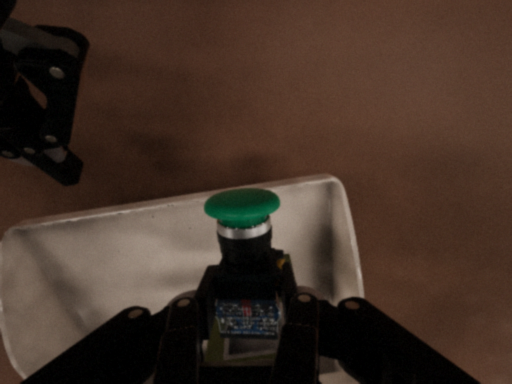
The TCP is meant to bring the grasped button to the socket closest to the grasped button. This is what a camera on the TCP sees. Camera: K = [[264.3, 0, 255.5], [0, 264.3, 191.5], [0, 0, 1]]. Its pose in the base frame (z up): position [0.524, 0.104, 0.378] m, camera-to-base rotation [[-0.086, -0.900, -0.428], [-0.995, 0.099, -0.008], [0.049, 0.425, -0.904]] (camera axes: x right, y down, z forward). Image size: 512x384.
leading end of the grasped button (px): (251, 319)
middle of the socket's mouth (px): (255, 328)
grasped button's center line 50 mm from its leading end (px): (245, 244)
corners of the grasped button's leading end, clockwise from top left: (230, 302), (279, 303), (277, 340), (220, 338)
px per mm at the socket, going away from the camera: 1.3
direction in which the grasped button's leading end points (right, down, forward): [0.07, 0.96, 0.27]
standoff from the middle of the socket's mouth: 19 mm
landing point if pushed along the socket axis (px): (256, 340)
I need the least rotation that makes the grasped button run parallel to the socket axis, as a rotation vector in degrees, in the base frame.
[1, -9, 6]
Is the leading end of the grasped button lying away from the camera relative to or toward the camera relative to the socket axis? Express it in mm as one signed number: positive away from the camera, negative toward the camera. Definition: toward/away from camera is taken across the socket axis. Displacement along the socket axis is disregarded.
-8
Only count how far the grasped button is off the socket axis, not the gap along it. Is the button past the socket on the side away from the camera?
No
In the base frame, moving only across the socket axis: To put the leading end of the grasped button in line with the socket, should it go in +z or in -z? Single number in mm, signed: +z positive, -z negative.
-8
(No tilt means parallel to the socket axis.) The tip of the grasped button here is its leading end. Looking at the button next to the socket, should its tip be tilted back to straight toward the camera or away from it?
Its tip should be tilted back away from the camera.
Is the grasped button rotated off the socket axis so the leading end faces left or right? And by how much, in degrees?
left, 7 degrees
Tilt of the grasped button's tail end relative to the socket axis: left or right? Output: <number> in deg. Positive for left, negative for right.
-7
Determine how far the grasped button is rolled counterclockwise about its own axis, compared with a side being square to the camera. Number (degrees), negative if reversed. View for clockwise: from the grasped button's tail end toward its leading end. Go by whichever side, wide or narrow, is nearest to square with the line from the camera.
-11
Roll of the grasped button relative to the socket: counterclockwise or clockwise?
clockwise
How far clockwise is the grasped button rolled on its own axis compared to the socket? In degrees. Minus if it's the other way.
7
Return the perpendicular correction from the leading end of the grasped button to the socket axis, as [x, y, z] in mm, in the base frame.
[0.0, 0.3, -8.3]
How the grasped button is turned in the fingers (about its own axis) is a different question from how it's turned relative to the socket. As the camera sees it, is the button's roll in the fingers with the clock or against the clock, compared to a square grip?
with the clock
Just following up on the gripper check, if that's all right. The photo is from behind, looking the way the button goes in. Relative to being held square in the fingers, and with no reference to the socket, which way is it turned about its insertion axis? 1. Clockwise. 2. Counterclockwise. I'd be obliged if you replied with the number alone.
1
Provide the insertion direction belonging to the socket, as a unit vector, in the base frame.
[-1.00, -0.07, 0.00]
